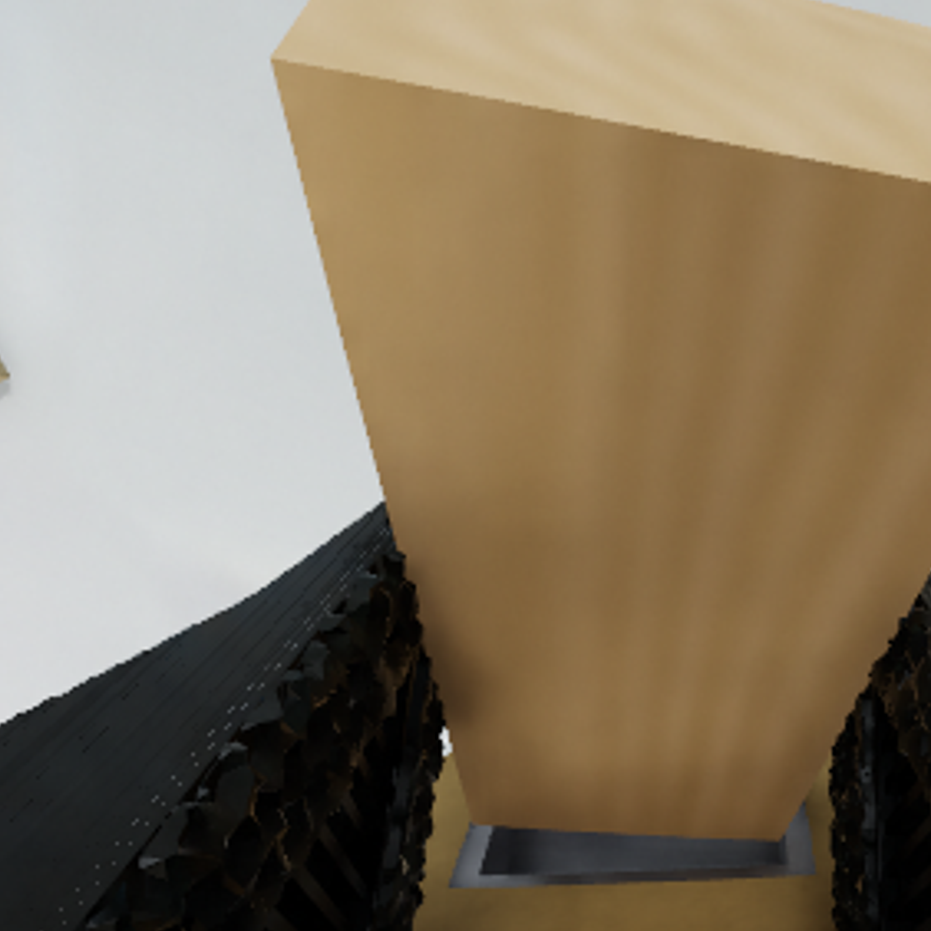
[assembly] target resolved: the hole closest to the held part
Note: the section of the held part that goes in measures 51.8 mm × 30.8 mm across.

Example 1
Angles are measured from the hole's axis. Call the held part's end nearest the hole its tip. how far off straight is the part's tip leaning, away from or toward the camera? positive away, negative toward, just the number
+25°
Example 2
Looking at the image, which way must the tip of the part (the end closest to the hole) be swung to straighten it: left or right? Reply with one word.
right
